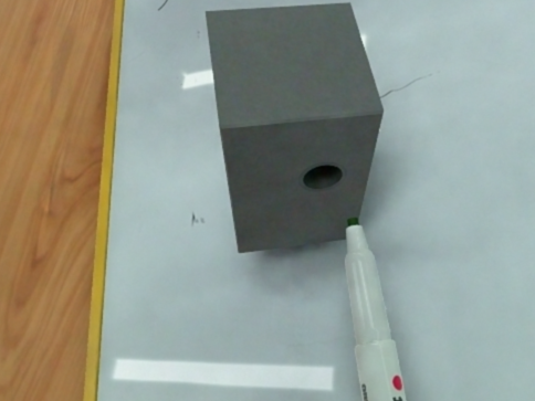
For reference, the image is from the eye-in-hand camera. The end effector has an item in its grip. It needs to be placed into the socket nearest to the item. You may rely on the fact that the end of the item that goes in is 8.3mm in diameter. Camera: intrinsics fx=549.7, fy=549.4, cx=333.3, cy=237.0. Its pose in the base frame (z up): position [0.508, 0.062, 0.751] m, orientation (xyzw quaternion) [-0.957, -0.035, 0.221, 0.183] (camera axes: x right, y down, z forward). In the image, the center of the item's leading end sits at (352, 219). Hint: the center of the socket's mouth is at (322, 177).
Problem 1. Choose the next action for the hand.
Swing the item's tail end 3° to the right and 7° nearer to the camera, pivoting on its leading end. Shift the item 0.5 cm to the left and 0.2 cm nearer to the camera. Then guide it straight in.

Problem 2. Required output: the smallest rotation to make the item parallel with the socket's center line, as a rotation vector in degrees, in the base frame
[-6, -2, 5]

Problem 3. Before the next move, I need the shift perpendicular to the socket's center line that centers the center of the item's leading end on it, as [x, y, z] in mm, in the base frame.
[-3.9, -1.5, 3.6]

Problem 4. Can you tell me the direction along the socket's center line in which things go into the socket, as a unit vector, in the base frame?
[-0.37, 0.93, 0.00]

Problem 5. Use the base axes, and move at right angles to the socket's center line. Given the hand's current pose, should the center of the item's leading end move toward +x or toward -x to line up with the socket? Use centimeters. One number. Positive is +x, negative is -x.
-0.4

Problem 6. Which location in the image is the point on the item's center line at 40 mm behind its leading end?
(379, 375)

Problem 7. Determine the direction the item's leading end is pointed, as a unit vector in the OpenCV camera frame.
[-0.15, -0.92, 0.35]

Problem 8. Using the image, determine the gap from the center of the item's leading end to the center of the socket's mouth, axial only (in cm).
1.4 cm

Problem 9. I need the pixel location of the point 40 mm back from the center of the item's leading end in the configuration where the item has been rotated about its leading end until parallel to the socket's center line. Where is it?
(389, 369)

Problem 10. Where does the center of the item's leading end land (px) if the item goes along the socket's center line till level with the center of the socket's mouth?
(342, 177)
